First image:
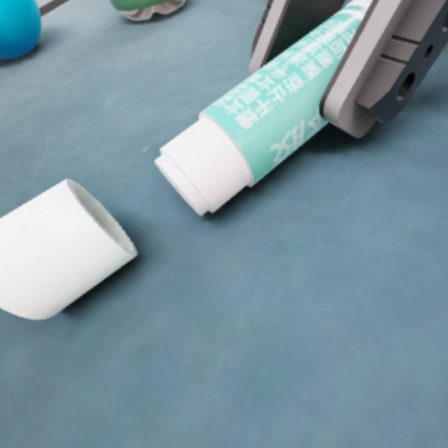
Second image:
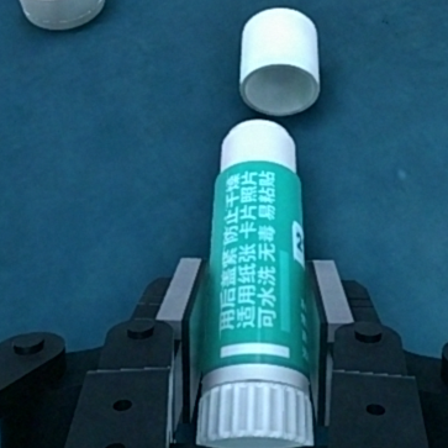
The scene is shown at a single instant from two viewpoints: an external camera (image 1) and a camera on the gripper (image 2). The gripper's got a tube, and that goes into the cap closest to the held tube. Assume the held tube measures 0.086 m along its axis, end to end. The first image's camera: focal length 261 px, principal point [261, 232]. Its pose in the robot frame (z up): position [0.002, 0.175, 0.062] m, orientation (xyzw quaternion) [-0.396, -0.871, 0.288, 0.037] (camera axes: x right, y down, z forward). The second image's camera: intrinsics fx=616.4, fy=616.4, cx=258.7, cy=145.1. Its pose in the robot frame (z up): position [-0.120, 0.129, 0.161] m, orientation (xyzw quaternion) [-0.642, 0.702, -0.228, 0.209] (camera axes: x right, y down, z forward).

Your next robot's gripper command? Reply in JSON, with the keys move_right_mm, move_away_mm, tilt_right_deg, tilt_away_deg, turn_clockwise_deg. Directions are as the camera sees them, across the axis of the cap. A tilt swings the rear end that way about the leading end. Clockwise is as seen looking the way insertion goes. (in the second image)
{"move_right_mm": 6.2, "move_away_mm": -0.3, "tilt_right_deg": -1, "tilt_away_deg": 4, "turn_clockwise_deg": 0}

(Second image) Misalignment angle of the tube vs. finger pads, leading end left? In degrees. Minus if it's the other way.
0
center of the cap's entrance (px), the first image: [105, 218]
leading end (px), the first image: [178, 189]
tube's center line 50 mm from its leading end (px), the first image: [307, 88]
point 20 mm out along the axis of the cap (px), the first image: [168, 176]
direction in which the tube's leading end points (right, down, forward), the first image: [-0.74, 0.65, -0.18]
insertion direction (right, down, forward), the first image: [-0.76, 0.61, -0.24]
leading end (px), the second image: [258, 140]
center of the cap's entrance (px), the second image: [279, 91]
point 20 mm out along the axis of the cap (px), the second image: [279, 142]
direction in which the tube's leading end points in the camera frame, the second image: [0.01, -0.76, 0.65]
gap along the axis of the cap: 19.4 mm
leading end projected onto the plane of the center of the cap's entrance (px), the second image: [259, 91]
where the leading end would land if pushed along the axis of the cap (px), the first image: [114, 233]

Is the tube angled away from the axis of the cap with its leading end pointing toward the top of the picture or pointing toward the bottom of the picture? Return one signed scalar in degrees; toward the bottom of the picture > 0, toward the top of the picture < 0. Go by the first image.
4

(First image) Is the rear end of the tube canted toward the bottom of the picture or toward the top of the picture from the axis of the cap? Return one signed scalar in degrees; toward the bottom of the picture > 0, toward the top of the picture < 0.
-4
